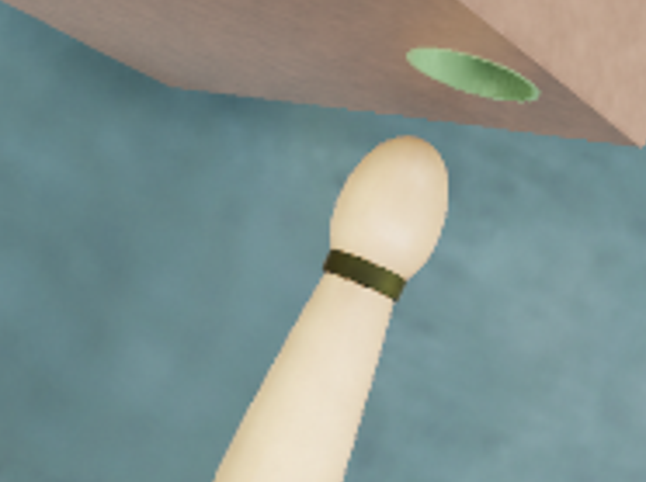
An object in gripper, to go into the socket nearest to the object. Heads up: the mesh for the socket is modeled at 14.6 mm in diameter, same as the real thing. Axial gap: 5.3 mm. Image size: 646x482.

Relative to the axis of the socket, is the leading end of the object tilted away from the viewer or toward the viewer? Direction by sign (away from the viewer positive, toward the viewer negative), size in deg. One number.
2
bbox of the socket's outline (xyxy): [412, 49, 533, 99]
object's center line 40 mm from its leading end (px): (302, 423)
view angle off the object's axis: 77 degrees
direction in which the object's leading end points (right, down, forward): [0.37, -0.90, 0.21]
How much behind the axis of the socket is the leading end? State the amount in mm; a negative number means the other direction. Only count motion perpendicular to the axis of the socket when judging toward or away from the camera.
19
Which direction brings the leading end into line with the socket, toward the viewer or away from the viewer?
toward
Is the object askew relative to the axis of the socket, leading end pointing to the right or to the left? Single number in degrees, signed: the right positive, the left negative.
5
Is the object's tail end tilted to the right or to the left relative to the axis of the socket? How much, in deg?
left, 5 degrees
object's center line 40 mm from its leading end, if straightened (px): (328, 432)
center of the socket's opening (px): (472, 75)
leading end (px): (421, 140)
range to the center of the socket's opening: 12.0 cm
